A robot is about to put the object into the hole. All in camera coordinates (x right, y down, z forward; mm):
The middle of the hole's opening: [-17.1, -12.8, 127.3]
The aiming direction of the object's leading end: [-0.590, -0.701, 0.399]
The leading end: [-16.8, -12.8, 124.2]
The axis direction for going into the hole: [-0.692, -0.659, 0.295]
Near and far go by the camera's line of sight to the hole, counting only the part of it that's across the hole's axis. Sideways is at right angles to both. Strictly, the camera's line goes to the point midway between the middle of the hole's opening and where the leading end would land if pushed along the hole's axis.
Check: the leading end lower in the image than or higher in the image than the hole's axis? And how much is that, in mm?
0 mm
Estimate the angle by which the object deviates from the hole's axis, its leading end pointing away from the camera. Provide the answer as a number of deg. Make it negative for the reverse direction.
6
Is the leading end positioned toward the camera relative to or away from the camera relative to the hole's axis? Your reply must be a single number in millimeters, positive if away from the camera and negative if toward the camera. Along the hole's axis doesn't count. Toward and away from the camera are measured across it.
-3
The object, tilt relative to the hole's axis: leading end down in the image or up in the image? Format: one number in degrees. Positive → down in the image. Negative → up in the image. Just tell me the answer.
-6
